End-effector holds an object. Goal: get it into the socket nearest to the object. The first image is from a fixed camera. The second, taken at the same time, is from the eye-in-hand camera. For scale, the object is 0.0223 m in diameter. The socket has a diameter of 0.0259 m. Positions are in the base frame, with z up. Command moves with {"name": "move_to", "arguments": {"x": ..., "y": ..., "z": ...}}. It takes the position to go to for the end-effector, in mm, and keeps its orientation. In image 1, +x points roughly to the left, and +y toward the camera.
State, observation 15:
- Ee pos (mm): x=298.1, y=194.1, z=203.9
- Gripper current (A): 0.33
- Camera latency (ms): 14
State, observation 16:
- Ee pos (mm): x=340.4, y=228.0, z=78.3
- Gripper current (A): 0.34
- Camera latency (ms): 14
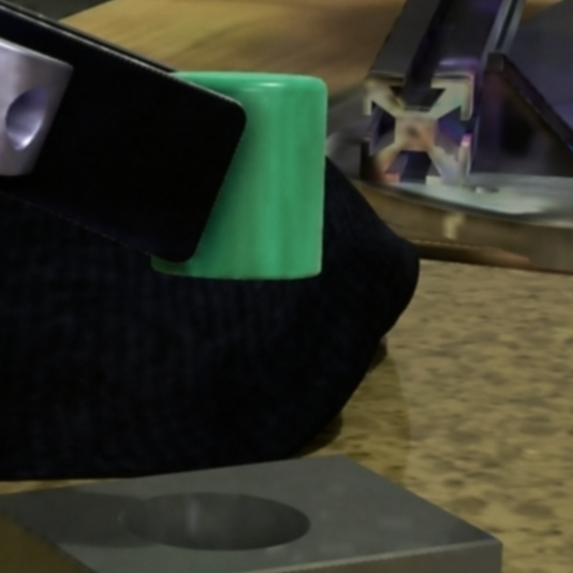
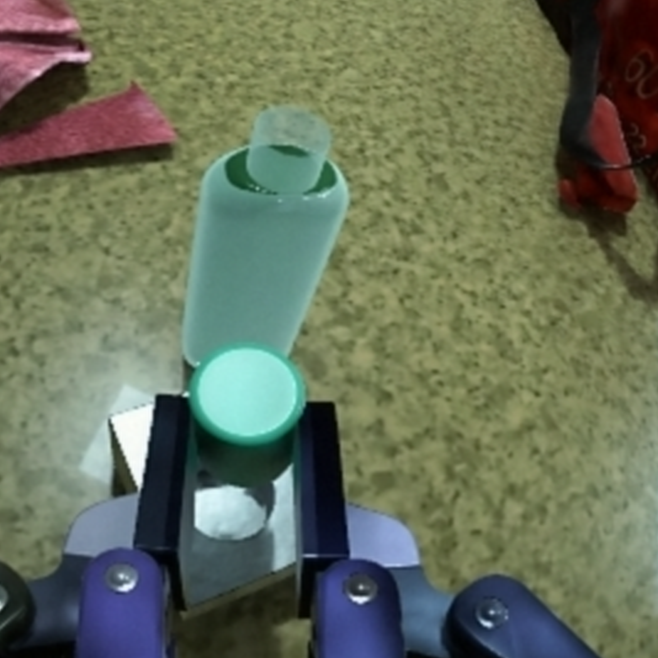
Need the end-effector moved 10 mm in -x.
{"name": "move_to", "arguments": {"x": 330.4, "y": 228.0, "z": 78.3}}

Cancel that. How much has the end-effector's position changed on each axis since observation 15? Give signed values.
x=42.3, y=33.9, z=-125.6

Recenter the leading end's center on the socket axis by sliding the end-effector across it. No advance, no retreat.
{"name": "move_to", "arguments": {"x": 342.0, "y": 227.9, "z": 78.3}}
